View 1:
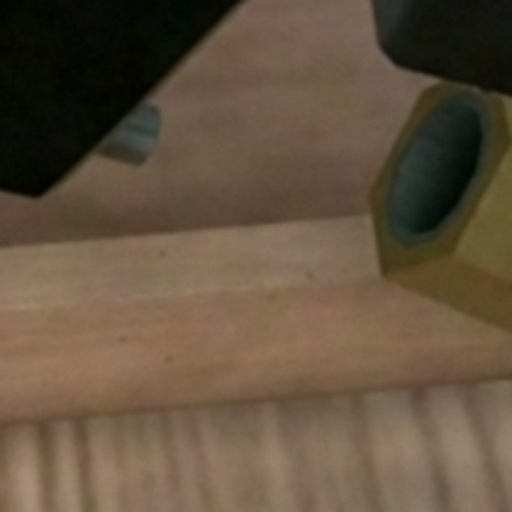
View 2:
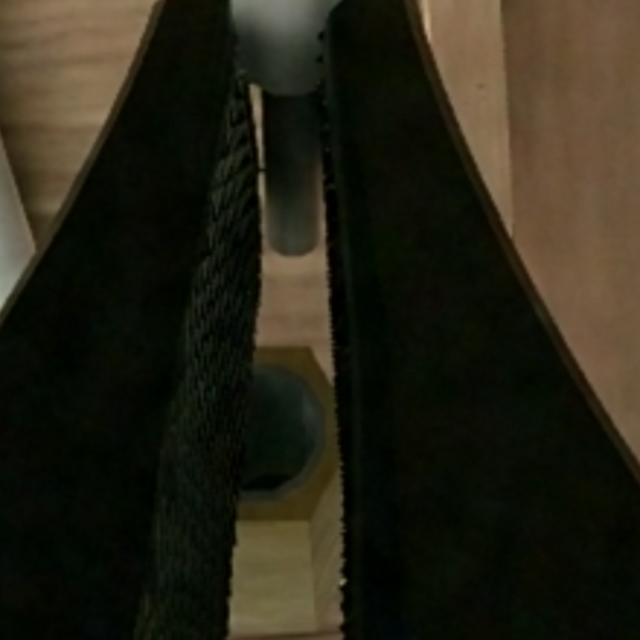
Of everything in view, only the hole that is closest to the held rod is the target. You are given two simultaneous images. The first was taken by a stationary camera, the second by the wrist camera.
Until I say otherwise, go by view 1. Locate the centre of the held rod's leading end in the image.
[150, 137]

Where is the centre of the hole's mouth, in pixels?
[436, 169]

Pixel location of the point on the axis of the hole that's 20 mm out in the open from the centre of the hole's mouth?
[201, 63]

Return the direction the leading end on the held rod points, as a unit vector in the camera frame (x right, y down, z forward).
[0.94, 0.23, 0.24]

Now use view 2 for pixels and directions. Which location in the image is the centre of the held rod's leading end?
[293, 235]

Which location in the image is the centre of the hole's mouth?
[259, 430]

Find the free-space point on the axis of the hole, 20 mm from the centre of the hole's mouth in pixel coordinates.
[247, 342]

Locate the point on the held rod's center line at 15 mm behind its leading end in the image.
[291, 117]

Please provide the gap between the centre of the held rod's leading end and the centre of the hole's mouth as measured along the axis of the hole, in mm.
17.7 mm

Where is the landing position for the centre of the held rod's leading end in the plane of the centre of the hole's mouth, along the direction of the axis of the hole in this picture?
[298, 320]

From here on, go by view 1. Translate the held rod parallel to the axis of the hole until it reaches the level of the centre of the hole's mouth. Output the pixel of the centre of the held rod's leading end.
[349, 223]

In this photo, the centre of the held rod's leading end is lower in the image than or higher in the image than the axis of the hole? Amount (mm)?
lower, 6.1 mm

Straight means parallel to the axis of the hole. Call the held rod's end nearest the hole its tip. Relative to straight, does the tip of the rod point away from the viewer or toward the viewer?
toward

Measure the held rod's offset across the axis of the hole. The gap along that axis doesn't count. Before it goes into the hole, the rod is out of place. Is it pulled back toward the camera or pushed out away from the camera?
Pushed out

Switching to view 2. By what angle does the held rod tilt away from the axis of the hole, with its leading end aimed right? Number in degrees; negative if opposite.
-2.0

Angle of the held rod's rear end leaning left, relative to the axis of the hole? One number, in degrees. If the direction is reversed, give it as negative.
-2.0
